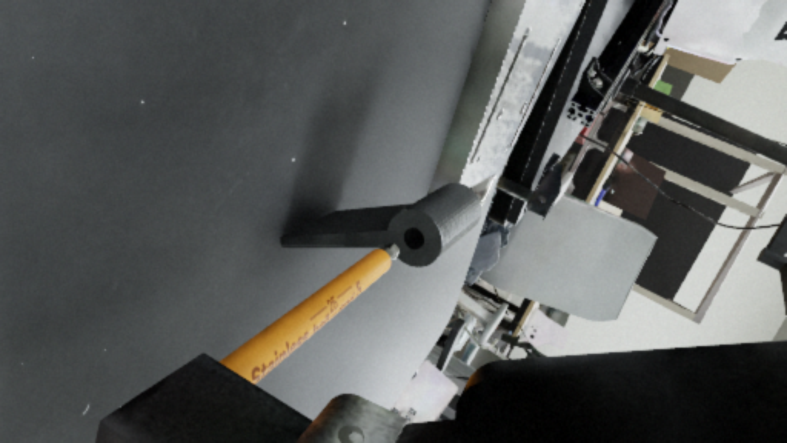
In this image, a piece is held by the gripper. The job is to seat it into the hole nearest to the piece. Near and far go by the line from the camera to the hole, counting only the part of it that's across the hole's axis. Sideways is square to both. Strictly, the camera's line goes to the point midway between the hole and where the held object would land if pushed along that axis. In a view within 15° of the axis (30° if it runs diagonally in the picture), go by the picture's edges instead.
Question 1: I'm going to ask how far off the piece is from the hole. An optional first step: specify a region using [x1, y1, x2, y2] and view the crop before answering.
[340, 120, 510, 290]
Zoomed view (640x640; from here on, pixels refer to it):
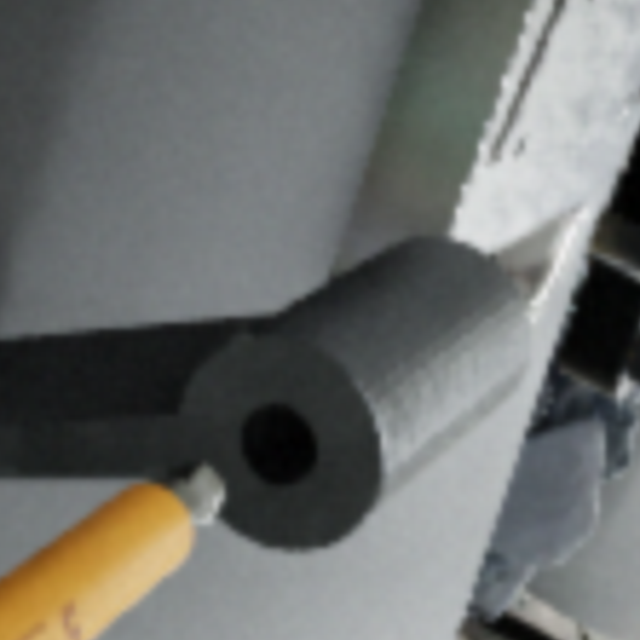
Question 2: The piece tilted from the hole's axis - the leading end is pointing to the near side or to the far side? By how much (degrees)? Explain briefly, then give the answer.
If it were straight, the piece would be seen about 34° from end-on
It's seen about 27° from end-on
Its back end leans 34 - 27 = 7° to the near side, so its leading end points to the far side
Answer: Far side, 7 deg
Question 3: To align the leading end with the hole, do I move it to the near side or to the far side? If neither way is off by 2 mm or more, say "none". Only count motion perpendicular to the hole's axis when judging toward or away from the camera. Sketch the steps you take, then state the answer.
Leading end at (201, 486), hole at (278, 445)
Gap along the axis ≈ 28.3 mm
Pushed straight in, it lands at (331, 395)
Its miss has a component of 71.7 px to the near side
Scale that way ≈ 8.51 px/mm
Offset = 71.7 / 8.51 = 8.4 mm
Answer: Far side
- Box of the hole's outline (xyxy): [240, 404, 317, 485]
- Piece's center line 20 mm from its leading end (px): (111, 557)
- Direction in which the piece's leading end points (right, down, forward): [0.36, -0.24, 0.90]
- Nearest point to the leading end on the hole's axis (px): (144, 540)
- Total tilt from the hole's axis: 7 deg
